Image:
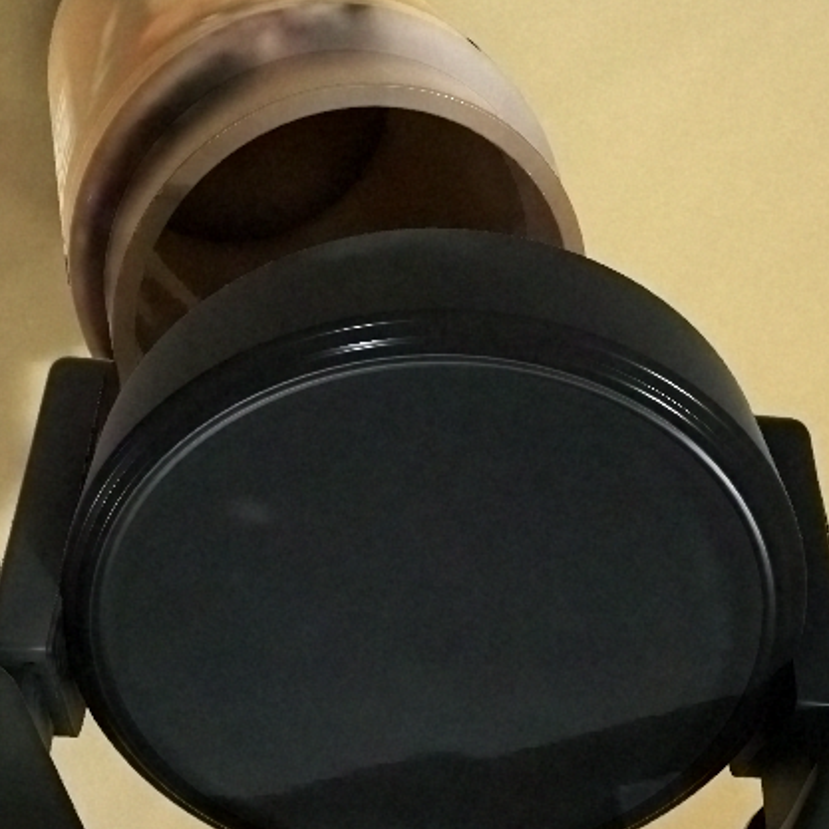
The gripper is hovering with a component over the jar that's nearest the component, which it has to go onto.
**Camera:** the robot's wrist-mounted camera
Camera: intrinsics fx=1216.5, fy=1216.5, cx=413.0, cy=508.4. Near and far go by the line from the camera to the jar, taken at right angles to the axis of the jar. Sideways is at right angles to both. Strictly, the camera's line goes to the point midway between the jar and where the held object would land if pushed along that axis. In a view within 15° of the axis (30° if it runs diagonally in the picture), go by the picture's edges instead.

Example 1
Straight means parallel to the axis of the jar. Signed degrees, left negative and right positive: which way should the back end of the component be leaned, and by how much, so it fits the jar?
+14°
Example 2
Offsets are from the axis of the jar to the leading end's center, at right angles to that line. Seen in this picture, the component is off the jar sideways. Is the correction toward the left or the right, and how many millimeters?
Toward the right, 4.1 mm
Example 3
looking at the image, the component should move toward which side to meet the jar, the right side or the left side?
the right side
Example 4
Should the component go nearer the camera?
Yes
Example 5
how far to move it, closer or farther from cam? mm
closer, 3.8 mm
